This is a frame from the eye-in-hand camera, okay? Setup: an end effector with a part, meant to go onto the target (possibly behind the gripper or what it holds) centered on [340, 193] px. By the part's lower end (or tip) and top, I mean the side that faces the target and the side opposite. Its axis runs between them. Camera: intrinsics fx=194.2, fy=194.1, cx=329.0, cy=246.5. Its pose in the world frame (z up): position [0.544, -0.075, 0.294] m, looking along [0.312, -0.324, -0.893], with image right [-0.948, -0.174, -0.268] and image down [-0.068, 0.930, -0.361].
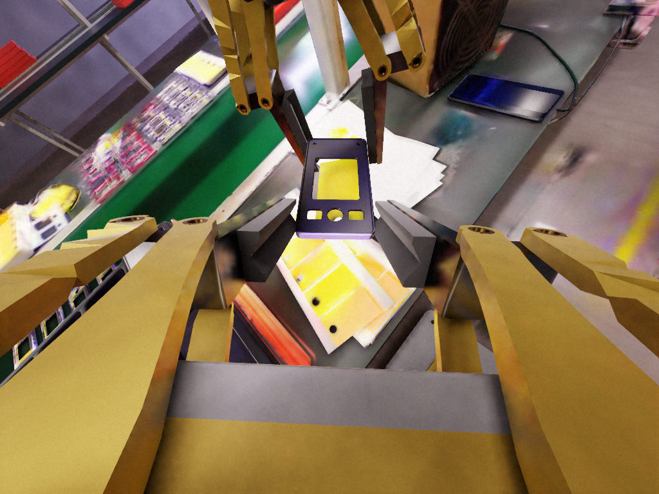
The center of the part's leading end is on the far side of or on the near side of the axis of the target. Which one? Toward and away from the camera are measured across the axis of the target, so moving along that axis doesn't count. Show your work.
Lower end at [335, 184], target at [340, 193]
Gap along the axis ≈ 21.5 mm
Pushed straight on, it lands at [341, 199]
Its miss has a component of 6.7 px to the near side
Scale that way ≈ 0.89 px/mm
Offset = 6.7 / 0.89 = 7.5 mm
=> near side

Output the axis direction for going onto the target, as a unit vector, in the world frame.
[0.00, 0.00, -1.00]

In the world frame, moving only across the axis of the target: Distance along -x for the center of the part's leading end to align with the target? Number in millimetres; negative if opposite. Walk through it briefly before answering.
Move right ≈ 1.2 mm, along [-0.90, -0.43, 0.00]
Move to the far side ≈ 7.5 mm, along [0.43, -0.90, 0.00]
x: 1.2 × -0.9 + 7.5 × 0.43 = 2.1 mm
=> -2.1

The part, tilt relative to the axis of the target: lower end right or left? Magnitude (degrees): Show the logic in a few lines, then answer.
Lower end at [335, 184]
10 mm back along its center line: [336, 174]
If it were straight, that would be at [332, 175]
The difference has a component of 3.8 px right
At about 1.35 px/mm, that's 3.8 / 1.35 = 2.8 mm
Its top leans asin(2.8 / 10) = 16° that way, so its lower end points left
=> left, 16°

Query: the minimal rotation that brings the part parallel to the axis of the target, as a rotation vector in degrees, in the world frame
[-10, 13, 0]

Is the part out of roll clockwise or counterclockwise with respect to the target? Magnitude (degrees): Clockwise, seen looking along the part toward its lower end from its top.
counterclockwise, 3°

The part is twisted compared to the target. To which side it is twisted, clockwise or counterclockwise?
Counterclockwise

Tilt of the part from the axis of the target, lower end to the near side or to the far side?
near side

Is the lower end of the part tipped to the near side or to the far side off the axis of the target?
near side

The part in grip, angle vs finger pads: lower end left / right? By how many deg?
Hard to tell from this view: somewhere between 13° left and 16° right. A closer look or another angle would help.

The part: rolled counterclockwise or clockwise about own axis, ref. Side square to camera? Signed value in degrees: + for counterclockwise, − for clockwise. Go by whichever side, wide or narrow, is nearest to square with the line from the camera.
0

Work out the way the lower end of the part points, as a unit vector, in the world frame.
[0.23, 0.17, -0.96]

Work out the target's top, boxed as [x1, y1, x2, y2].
[313, 155, 366, 234]

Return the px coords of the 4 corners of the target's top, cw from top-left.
[320, 163], [365, 155], [366, 231], [313, 234]

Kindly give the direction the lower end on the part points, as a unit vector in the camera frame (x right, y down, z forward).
[0.01, 0.49, 0.87]

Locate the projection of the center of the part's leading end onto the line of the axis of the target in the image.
[334, 177]

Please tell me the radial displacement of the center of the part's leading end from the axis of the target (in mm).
7.6 mm
